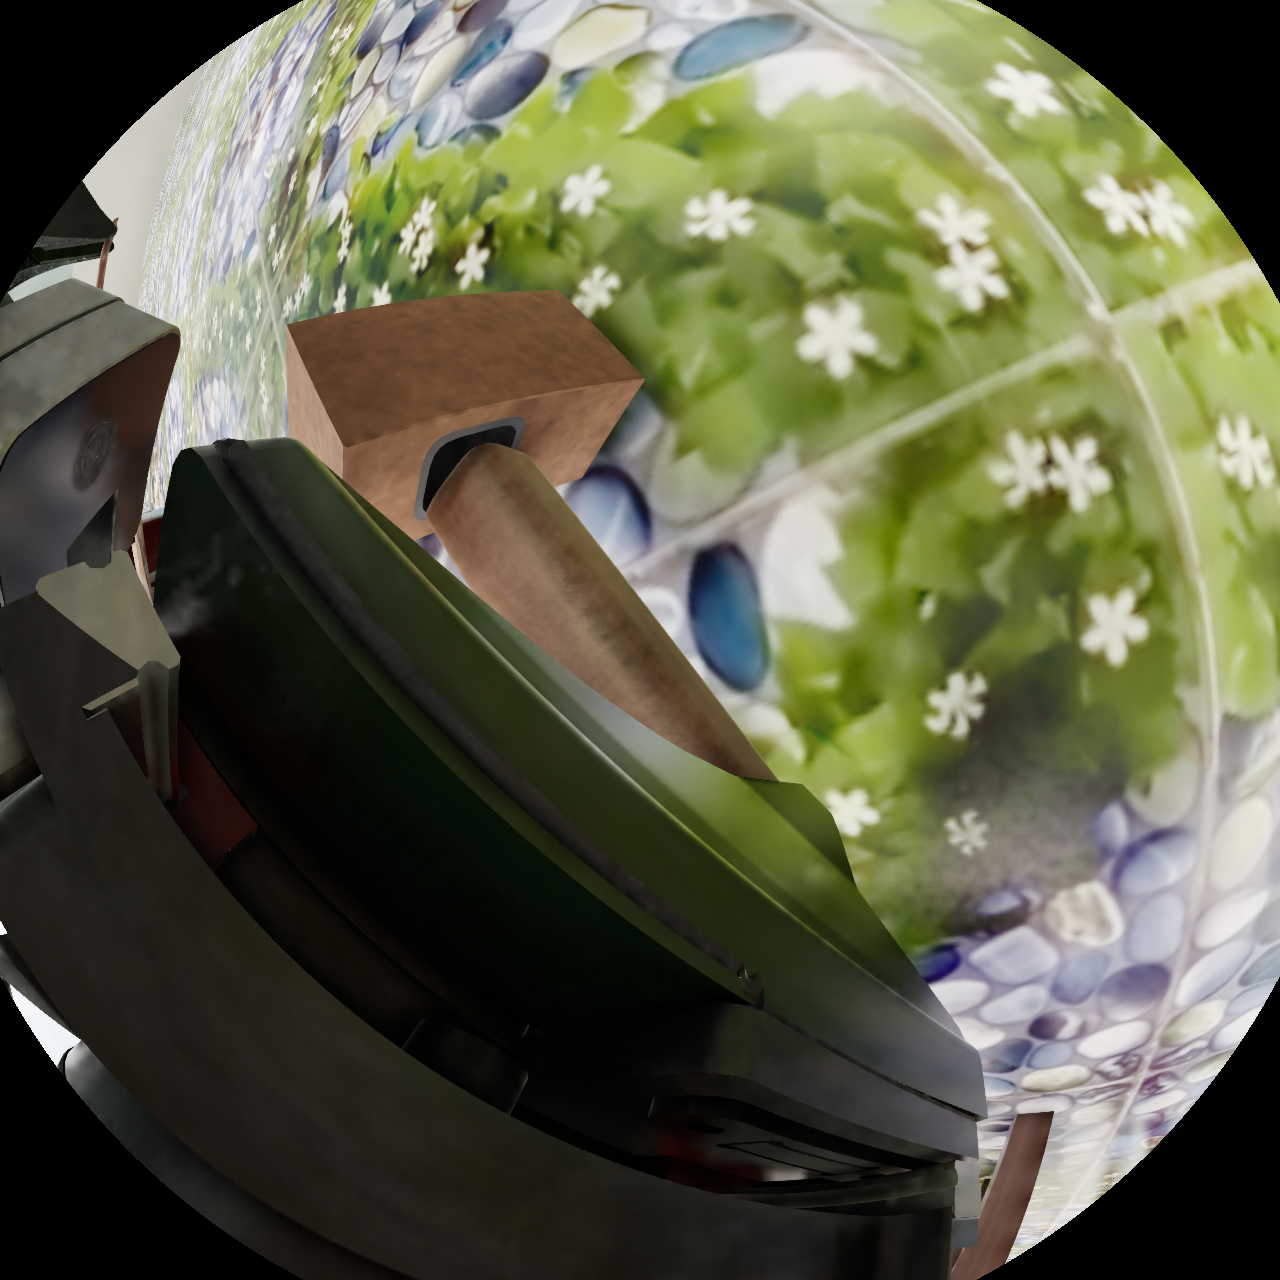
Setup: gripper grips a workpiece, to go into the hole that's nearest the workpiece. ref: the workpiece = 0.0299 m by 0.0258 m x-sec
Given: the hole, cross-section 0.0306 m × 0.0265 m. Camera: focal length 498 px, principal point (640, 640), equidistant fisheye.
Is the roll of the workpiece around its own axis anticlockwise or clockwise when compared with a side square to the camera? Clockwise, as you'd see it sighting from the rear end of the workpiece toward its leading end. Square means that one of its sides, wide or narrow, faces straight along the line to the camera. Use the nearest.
Anticlockwise
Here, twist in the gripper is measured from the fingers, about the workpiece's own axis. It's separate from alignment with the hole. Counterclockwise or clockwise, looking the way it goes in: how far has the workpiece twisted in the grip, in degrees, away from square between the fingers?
clockwise, 4 degrees
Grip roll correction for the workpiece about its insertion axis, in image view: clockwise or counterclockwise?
counterclockwise
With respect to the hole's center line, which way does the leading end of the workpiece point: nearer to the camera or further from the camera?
Further
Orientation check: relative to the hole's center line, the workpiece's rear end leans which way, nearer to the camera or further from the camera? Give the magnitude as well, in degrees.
Nearer, 7°
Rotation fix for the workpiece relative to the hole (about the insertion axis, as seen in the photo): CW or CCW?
CCW
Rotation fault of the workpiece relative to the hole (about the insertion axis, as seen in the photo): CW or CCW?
CW
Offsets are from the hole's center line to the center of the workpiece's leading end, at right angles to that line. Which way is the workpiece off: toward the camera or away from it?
Away from the camera, 4.2 mm.
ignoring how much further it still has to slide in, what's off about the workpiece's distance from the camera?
it's too far
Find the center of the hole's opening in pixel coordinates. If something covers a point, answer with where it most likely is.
(468, 470)
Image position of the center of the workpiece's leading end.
(474, 480)
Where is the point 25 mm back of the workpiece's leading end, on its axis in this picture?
(517, 543)
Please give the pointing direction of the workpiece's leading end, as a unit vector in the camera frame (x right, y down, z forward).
[-0.59, -0.79, 0.17]
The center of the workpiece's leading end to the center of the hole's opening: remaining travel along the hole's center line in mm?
1.8 mm
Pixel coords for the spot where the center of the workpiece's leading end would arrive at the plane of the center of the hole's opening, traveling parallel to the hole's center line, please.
(471, 476)
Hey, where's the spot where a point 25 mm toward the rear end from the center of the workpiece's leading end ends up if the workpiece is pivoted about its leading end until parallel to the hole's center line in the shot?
(520, 547)
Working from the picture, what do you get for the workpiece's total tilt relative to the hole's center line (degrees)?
7°
